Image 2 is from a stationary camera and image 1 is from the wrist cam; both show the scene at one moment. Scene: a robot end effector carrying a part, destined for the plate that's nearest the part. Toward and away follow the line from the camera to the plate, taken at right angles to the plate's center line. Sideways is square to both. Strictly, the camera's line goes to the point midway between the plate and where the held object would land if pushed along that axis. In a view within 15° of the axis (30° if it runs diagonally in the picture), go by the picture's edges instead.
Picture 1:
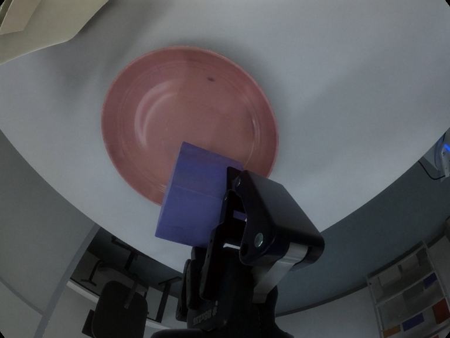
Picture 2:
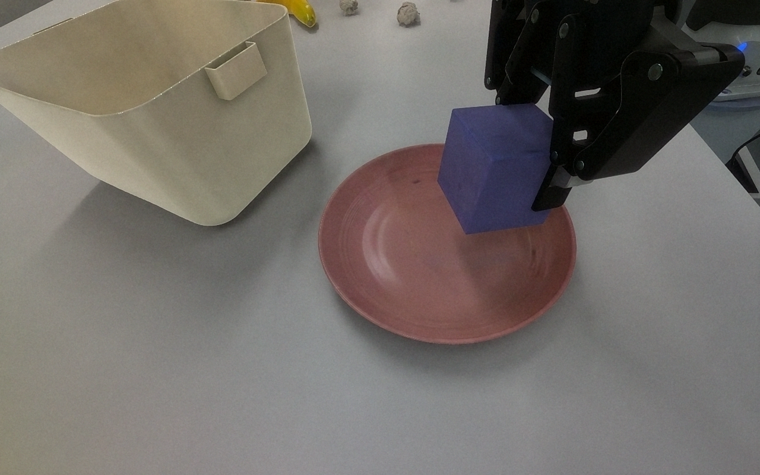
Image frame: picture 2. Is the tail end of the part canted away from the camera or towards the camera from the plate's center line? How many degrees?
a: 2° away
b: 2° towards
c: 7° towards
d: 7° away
d
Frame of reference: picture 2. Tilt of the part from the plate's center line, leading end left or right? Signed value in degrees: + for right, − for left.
-5
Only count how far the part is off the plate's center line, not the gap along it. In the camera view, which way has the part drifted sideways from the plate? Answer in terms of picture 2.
To the right
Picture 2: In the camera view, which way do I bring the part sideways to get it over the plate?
To the left
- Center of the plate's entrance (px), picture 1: (179, 147)
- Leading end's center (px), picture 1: (201, 176)
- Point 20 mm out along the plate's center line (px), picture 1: (173, 157)
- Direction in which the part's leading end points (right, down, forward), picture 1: [-0.06, -0.56, 0.83]
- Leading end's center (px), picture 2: (486, 201)
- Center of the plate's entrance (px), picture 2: (439, 219)
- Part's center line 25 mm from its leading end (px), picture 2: (496, 173)
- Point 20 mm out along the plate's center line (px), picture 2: (441, 203)
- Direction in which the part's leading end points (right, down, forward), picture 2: [-0.02, 0.67, 0.74]
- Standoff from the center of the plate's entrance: 19.5 mm
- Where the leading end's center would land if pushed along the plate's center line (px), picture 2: (482, 218)
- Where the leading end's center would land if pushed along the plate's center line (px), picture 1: (205, 165)
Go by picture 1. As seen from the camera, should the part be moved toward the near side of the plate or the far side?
near
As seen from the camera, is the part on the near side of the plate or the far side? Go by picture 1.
far
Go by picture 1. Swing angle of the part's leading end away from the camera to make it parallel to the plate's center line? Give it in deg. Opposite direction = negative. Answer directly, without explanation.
-4
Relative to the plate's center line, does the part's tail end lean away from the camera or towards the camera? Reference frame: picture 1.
Towards
